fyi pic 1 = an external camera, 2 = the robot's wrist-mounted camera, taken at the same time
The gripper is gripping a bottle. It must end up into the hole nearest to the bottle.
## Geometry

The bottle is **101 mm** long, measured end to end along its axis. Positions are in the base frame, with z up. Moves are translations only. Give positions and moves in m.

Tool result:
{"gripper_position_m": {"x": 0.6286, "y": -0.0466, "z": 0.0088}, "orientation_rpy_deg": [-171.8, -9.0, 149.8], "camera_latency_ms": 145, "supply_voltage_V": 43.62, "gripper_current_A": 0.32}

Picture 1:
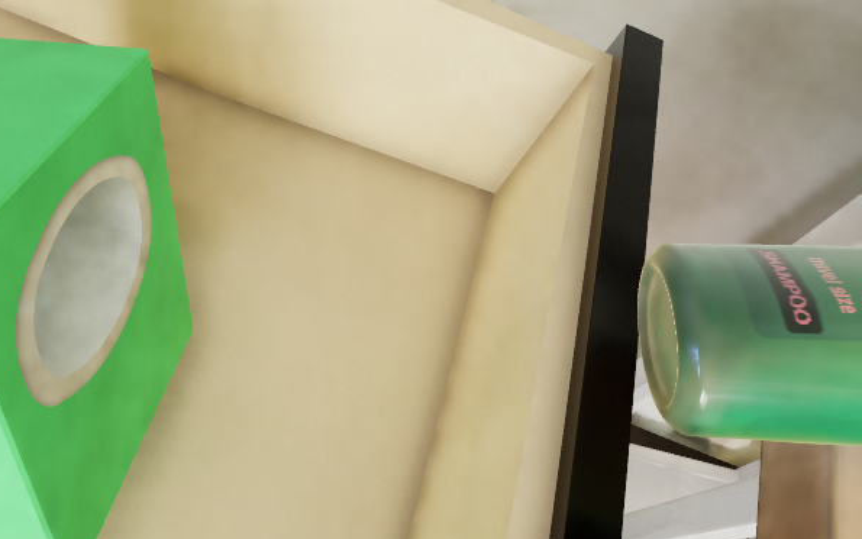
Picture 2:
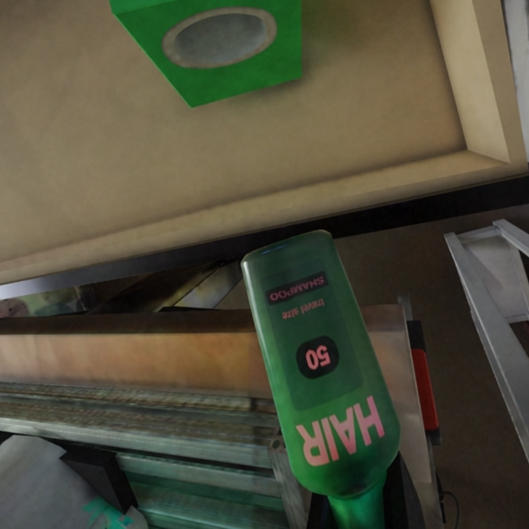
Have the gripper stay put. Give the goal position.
{"x": 0.6286, "y": -0.0466, "z": 0.0088}
